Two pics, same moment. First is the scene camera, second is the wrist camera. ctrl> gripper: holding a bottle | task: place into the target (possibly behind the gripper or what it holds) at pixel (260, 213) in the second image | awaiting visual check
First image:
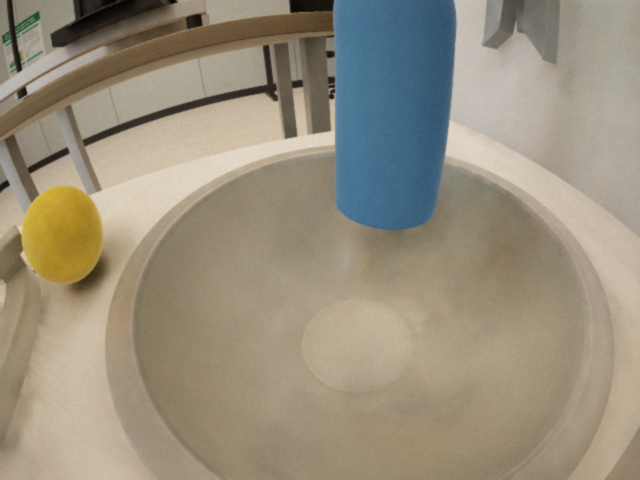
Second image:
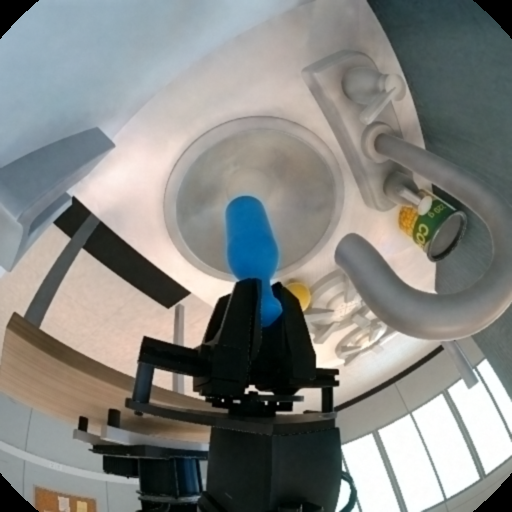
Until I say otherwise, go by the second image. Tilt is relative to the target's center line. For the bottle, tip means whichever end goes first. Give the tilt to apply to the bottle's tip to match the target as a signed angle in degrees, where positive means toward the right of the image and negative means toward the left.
-3°

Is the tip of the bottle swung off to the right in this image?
Yes.

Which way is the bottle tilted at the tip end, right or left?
Right

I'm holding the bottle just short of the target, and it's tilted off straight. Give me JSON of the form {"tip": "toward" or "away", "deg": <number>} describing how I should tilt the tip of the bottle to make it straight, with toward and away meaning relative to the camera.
{"tip": "toward", "deg": 2}

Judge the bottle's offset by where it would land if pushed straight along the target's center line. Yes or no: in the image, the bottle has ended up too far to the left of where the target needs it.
Yes

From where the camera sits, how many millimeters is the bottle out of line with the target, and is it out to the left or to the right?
11.6 mm, to the left

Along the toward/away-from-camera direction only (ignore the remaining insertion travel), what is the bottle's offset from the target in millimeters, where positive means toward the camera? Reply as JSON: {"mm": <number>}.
{"mm": 7.5}

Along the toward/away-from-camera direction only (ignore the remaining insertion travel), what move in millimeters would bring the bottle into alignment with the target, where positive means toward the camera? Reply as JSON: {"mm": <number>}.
{"mm": -7.5}

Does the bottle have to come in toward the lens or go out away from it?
out
